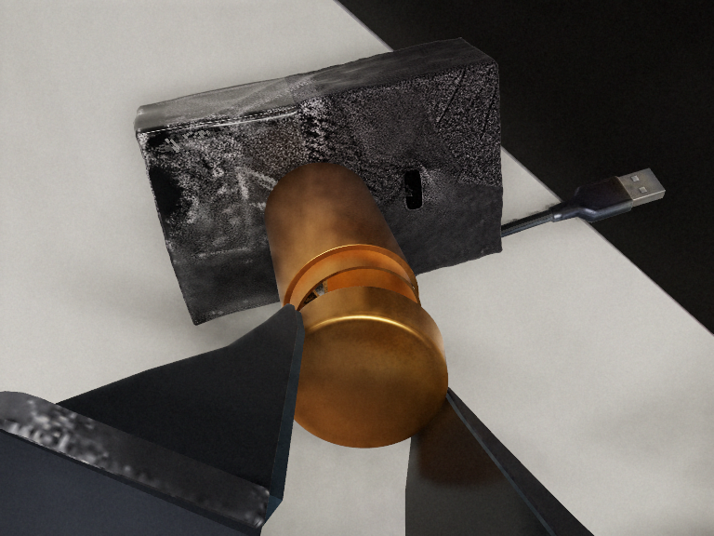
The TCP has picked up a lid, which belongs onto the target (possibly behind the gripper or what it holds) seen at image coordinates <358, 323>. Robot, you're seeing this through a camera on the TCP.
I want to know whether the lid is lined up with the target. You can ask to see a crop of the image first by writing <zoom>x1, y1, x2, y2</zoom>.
<zoom>180, 190, 470, 480</zoom>
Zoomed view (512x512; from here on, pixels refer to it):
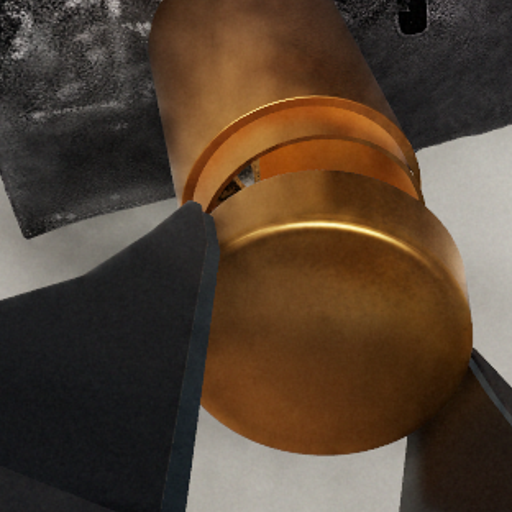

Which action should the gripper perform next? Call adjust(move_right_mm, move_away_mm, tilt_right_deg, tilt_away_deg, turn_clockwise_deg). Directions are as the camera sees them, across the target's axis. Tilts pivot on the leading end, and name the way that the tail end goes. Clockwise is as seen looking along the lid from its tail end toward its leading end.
adjust(1.2, 4.7, 12, 5, 0)

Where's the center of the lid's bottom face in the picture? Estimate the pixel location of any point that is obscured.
[323, 291]

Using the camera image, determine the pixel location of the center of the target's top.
[314, 235]

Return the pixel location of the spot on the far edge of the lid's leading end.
[358, 397]

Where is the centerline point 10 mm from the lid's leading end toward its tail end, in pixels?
[321, 345]

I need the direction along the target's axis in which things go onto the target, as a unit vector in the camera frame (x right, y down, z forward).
[-0.20, -0.50, 0.85]

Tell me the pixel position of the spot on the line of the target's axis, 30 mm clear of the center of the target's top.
[368, 388]

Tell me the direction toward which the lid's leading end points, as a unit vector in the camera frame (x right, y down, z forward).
[0.03, -0.49, 0.87]

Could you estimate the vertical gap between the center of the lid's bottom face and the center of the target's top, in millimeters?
17.2

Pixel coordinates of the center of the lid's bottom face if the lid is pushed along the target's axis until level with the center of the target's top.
[295, 210]
